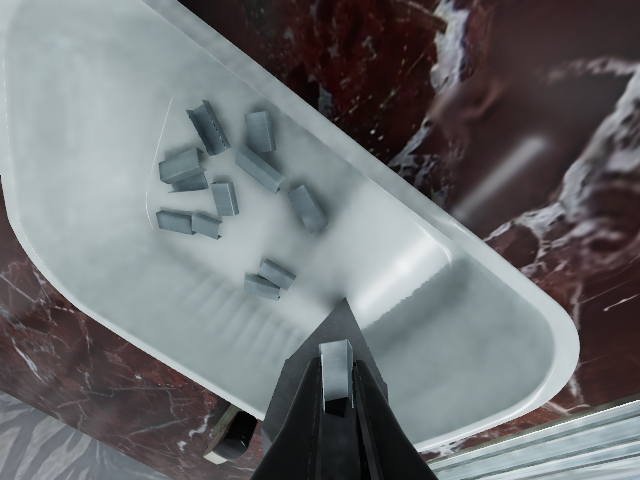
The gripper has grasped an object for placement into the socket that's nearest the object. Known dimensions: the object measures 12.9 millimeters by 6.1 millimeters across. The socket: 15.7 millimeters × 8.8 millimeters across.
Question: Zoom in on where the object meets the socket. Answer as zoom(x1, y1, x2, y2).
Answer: zoom(280, 330, 420, 470)
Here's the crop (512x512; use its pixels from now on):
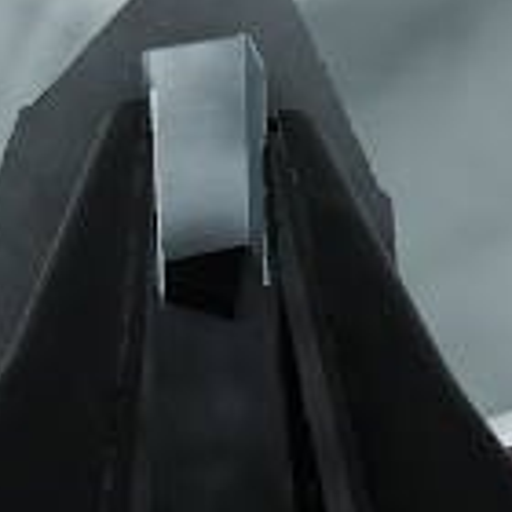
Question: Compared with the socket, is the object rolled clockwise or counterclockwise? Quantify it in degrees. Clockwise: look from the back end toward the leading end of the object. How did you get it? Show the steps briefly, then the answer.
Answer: Across its leading end, its midline runs from [155, 284] to [260, 261]
Matched to the socket, that would run from [155, 264] to [262, 280]
So it's rolled about 22° counterclockwise
Final answer: 22° counterclockwise
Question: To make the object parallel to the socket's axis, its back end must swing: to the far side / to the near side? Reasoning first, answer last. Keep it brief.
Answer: Leading end at [208, 272]
20 mm back along its center line: [204, 130]
If it were straight, that would be at [228, 171]
The difference has a component of 36.7 px to the far side
At about 8.57 px/mm, that's 36.7 / 8.57 = 4.3 mm
Its back end leans asin(4.3 / 20) = 12° that way, so its leading end points to the near side
Final answer: near side
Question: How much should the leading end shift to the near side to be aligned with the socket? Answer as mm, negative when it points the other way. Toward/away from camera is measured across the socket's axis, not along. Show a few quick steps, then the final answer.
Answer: Leading end at [208, 272], socket at [184, 265]
Gap along the axis ≈ 4.3 mm
Pushed straight in, it lands at [204, 291]
Its miss has a component of 18.3 px to the near side
Scale that way ≈ 8.87 px/mm
Offset = 18.3 / 8.87 = 2.1 mm
Final answer: -2.1
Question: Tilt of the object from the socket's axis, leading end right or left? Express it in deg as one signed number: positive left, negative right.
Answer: -10
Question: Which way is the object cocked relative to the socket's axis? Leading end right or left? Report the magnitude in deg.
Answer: 10° right
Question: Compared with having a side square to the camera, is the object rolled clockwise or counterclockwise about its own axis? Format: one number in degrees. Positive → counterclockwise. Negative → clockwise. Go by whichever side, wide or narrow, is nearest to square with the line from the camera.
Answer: 14
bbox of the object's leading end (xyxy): [151, 239, 268, 309]
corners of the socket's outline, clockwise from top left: [130, 214], [249, 244], [243, 323], [115, 288]
